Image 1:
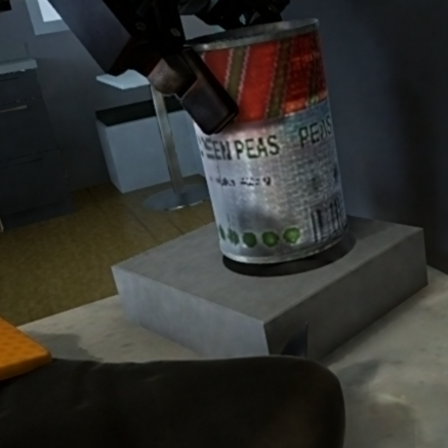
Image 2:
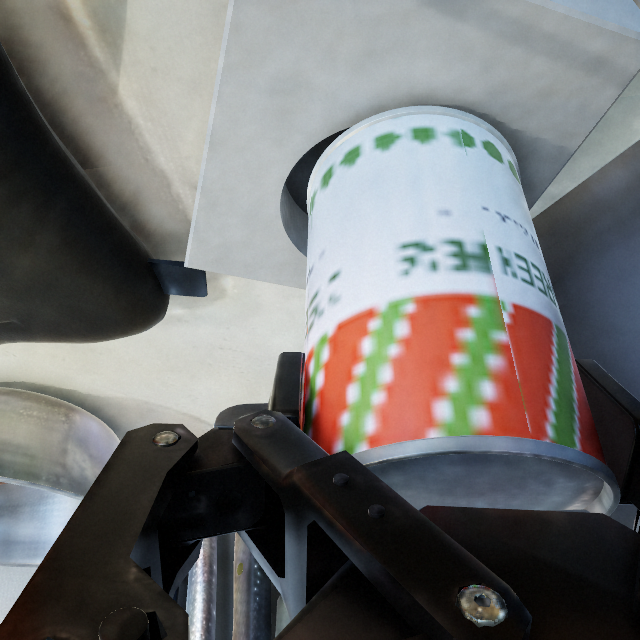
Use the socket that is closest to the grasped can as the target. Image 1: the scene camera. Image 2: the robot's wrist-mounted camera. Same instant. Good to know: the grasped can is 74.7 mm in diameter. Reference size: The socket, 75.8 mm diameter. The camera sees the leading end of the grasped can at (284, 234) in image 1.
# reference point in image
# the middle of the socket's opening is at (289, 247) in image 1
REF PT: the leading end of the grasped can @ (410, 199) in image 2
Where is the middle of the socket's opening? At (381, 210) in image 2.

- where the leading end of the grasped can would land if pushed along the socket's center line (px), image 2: (409, 193)
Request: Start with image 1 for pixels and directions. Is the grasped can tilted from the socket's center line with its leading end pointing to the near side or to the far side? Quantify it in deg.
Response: 1° to the far side
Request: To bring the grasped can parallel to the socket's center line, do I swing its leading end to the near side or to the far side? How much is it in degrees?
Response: 1° to the near side
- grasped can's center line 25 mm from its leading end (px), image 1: (277, 194)
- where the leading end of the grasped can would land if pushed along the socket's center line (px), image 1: (285, 239)
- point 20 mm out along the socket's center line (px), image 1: (283, 213)
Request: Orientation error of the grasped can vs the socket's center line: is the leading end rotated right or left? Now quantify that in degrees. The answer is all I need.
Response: 1° right
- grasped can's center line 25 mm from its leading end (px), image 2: (417, 249)
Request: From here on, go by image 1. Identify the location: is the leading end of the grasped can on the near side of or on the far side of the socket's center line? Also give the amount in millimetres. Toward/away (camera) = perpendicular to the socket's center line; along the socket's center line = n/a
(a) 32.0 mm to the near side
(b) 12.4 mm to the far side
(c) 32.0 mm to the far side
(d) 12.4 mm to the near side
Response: b
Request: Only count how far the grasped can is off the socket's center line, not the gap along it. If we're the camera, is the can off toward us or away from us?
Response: away from us
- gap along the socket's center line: 3.1 mm
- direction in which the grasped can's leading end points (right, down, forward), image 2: [0.01, -0.80, 0.60]
